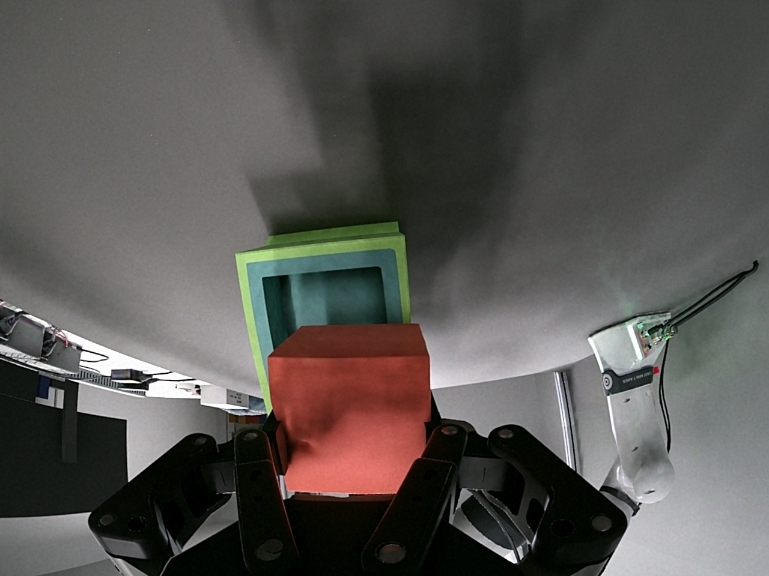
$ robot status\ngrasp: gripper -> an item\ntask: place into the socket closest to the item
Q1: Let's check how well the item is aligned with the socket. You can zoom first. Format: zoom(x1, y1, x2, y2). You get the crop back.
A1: zoom(170, 180, 490, 500)
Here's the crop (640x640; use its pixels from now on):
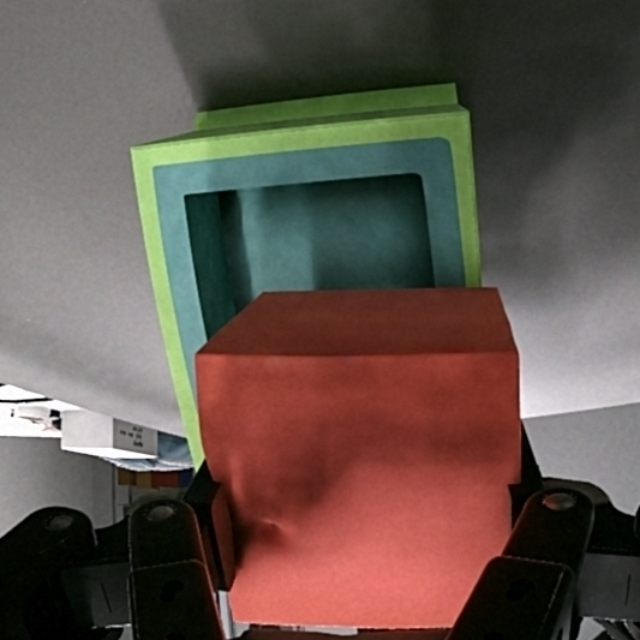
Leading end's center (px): (385,407)
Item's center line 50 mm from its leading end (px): (373,504)
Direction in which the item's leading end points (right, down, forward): [-0.01, -0.12, 0.99]
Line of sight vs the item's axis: 23°
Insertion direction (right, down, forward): [-0.01, -0.20, 0.98]
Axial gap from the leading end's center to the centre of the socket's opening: 5 mm
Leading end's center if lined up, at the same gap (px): (311,315)
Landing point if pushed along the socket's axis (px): (386,398)
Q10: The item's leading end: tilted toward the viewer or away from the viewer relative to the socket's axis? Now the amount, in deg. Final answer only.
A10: Away, 5°
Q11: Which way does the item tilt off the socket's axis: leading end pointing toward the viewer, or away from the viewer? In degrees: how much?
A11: Away, 5°
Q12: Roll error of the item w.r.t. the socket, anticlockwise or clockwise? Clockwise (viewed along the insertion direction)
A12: Clockwise
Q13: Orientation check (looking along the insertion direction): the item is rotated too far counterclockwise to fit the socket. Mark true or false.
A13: False
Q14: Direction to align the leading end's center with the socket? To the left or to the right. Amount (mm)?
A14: Left, 24 mm
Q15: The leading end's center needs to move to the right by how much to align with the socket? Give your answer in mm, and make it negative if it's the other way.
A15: -24
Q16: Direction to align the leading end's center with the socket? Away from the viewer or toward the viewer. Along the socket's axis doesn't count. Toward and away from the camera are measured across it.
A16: Toward
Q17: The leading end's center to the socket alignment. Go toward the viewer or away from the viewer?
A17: Toward
